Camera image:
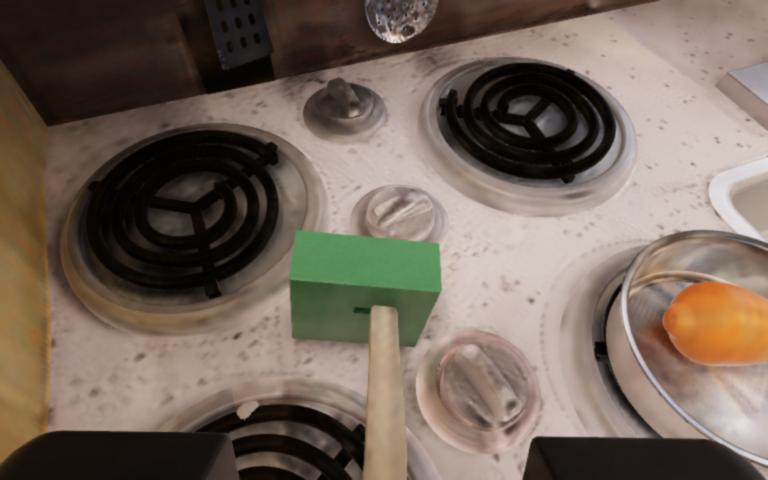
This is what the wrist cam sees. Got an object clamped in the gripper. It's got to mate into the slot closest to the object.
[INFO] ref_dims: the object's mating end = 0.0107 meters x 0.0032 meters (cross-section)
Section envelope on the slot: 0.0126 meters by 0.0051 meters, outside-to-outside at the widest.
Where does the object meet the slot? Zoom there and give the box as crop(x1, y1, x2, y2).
crop(310, 290, 460, 440)
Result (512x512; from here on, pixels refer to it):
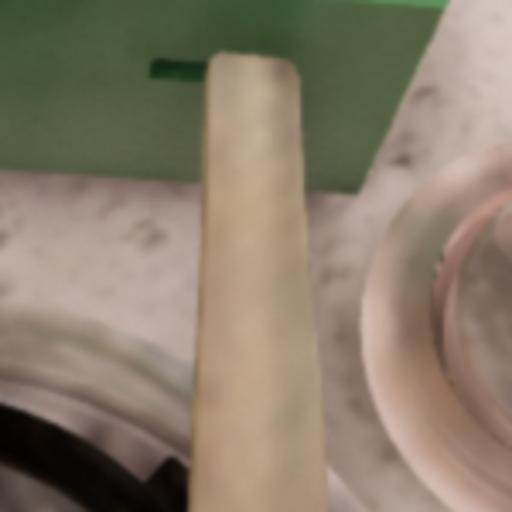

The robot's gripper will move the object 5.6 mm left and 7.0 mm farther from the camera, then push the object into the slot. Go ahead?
Not yet. Swing the object's back end 8° farther from the camera, pivoting on its leading end. Then make that move, and guide it straight in.

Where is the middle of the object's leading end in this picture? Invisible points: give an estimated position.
(251, 63)

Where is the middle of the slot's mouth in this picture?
(203, 72)

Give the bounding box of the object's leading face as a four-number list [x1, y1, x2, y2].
[205, 51, 297, 75]

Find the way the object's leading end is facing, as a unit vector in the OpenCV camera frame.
[0.01, -0.73, 0.68]

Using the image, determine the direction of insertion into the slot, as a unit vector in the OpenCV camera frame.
[0.02, -0.82, 0.58]

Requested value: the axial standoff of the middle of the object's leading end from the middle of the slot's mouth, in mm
2.2 mm

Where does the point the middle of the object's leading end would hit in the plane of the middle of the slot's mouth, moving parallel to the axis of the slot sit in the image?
(251, 46)
